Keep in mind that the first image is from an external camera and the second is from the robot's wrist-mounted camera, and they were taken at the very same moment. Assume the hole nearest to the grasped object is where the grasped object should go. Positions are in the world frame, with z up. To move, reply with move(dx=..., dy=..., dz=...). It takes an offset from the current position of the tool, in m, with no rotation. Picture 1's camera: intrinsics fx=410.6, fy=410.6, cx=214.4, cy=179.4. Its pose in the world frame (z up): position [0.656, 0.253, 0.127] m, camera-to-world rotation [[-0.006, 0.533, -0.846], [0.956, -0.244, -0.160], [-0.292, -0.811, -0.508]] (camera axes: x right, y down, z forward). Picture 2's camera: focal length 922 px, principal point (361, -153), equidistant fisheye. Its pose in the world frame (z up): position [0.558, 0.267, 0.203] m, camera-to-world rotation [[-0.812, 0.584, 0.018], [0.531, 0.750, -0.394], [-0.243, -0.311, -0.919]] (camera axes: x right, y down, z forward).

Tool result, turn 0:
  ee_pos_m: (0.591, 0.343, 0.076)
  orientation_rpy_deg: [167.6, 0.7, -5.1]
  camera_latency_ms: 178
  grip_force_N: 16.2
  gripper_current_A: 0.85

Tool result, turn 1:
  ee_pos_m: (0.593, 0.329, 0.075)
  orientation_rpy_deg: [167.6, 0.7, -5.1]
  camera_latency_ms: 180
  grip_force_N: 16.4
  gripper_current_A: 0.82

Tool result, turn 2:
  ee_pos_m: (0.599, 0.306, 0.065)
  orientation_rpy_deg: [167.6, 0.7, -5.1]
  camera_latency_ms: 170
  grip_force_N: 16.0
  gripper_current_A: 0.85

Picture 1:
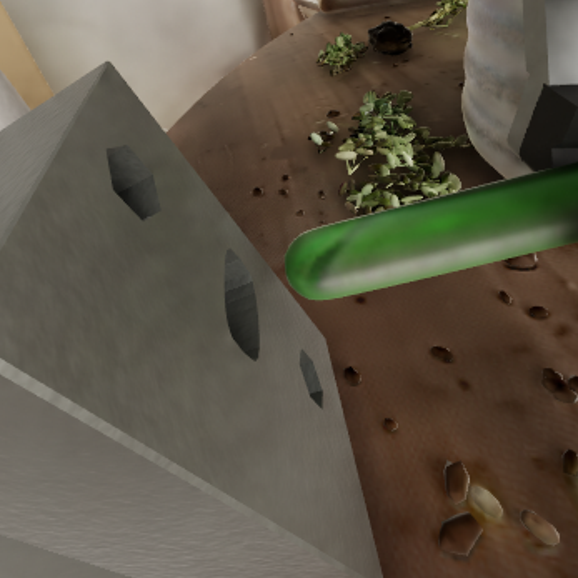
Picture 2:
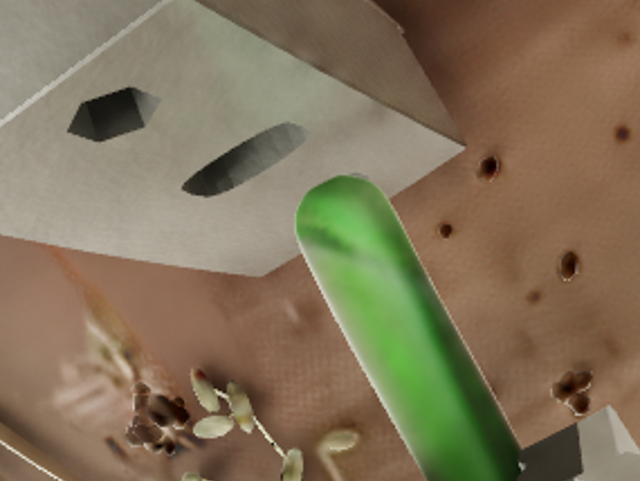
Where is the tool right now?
(0.599, 0.306, 0.065)
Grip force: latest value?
16.0 N
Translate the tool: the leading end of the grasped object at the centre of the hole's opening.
move(dx=0.008, dy=-0.009, dz=0.003)
